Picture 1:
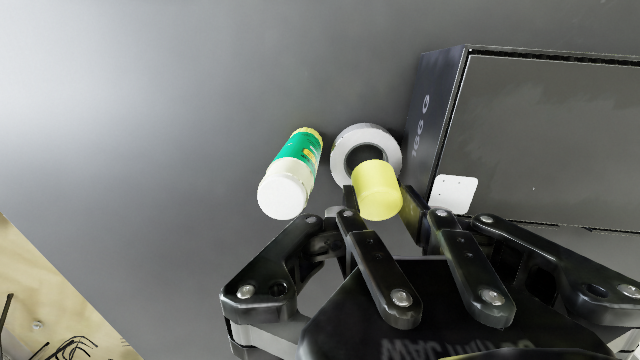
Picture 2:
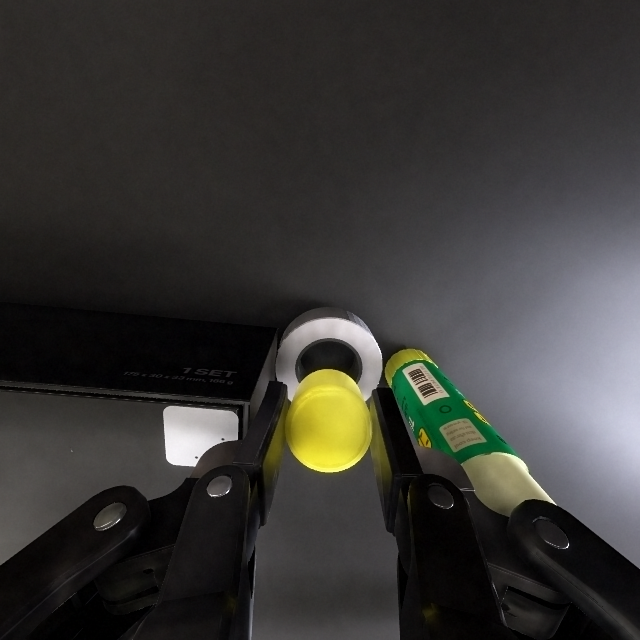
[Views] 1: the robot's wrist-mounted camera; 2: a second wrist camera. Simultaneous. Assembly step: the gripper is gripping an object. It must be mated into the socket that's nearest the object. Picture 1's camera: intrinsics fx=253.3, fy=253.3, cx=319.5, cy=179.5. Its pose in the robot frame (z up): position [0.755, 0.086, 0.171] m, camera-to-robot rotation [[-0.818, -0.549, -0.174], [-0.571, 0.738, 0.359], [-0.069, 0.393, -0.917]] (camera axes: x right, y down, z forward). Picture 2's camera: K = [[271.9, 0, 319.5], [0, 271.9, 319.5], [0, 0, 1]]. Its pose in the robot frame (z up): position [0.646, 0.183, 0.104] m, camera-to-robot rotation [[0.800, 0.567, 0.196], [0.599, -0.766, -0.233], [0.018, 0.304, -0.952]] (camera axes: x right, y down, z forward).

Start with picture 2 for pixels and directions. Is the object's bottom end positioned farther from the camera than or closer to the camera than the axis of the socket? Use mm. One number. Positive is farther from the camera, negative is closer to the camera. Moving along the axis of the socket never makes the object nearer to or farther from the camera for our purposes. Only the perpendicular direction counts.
+0.6
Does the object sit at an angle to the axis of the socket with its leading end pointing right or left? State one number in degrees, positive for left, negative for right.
-1
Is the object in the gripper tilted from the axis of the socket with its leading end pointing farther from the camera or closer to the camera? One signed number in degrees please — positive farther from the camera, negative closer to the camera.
+18
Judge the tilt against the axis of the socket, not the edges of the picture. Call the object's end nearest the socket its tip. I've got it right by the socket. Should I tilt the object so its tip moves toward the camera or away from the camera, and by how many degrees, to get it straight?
Tip toward the camera, 18°
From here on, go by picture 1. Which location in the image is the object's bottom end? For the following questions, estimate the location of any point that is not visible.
(372, 176)
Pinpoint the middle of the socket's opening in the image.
(365, 163)
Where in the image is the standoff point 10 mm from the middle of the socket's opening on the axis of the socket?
(367, 168)
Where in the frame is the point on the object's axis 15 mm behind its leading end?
(375, 190)
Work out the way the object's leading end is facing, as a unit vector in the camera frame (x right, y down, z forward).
[0.02, -0.65, 0.76]
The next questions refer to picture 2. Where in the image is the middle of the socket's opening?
(328, 369)
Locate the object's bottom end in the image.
(327, 403)
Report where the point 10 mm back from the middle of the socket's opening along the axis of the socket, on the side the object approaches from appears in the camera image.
(329, 378)
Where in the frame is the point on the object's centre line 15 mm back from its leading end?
(328, 415)
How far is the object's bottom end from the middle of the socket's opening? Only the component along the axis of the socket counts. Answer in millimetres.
30.2 mm
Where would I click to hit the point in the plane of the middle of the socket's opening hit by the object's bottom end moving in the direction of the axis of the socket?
(325, 370)
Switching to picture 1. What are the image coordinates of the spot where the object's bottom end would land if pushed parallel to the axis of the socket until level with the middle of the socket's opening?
(368, 162)
